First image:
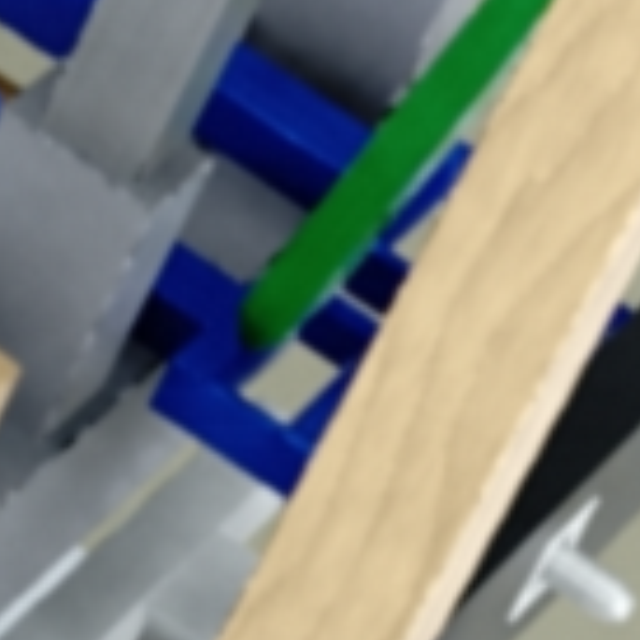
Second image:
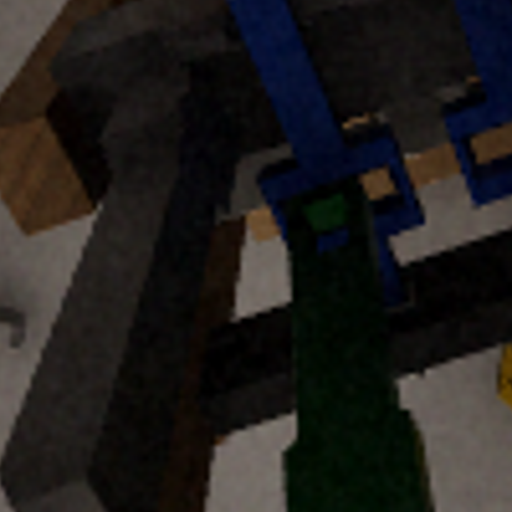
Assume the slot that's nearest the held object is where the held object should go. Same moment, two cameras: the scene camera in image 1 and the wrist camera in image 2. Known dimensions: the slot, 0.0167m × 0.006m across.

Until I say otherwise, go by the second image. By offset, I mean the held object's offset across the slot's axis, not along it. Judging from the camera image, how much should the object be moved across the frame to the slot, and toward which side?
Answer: 2.4 mm toward the right
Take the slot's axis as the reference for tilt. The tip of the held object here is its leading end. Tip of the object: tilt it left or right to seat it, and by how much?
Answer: Right by 3°
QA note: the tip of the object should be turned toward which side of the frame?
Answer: Right
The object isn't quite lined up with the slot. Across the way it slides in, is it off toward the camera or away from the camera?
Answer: toward
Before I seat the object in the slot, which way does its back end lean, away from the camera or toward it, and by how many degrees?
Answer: Away from the camera, by 9 degrees.
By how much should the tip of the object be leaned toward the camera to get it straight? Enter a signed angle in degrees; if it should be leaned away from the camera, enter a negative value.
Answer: -9°
